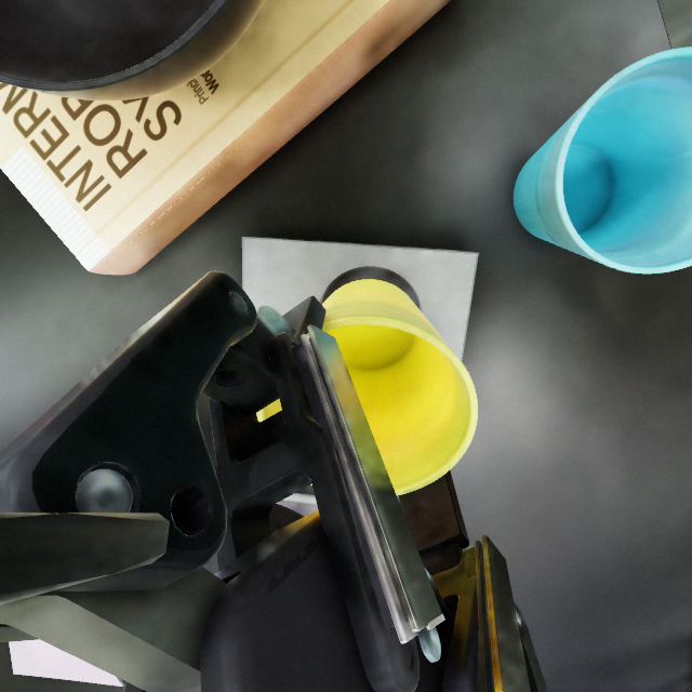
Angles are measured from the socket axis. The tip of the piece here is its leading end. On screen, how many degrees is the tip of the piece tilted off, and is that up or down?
10°, up
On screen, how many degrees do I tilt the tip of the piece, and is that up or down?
10°, down
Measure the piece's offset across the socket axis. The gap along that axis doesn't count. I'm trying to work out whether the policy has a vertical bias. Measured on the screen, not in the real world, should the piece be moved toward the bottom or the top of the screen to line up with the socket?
Top
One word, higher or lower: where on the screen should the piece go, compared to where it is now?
higher
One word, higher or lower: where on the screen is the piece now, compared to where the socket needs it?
lower
